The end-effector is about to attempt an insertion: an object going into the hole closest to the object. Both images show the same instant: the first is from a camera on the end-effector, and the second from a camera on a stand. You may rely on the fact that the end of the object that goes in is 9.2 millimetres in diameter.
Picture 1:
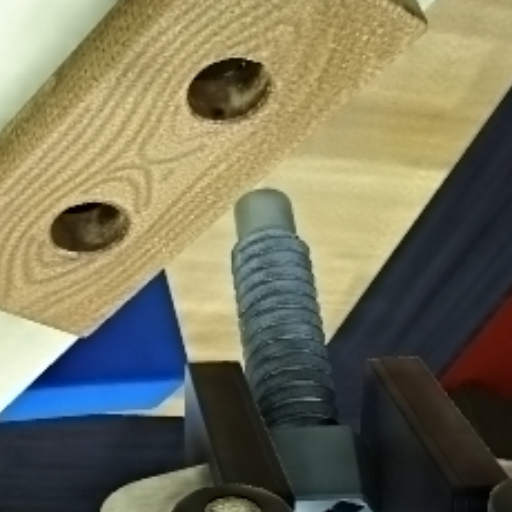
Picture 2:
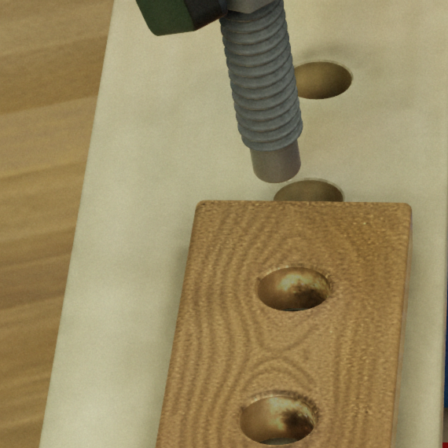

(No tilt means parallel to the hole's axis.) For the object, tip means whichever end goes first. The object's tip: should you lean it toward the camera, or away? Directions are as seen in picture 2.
toward

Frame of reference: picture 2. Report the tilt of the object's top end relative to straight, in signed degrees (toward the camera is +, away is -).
+4.9°

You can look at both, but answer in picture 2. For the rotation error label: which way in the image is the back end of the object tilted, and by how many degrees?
Left, 4.9°

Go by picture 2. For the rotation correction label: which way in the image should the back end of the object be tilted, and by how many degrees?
Right, 4.9°

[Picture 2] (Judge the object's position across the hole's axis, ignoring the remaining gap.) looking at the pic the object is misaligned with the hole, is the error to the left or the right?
to the left

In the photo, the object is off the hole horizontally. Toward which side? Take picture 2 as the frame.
The left side

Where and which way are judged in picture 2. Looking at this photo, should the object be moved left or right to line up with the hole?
It should be moved right.

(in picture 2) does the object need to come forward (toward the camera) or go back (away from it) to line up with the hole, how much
forward, 0.9 mm

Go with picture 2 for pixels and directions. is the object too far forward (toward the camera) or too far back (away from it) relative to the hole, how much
too far back, 0.9 mm

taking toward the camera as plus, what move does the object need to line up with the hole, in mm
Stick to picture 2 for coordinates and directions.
+0.9 mm
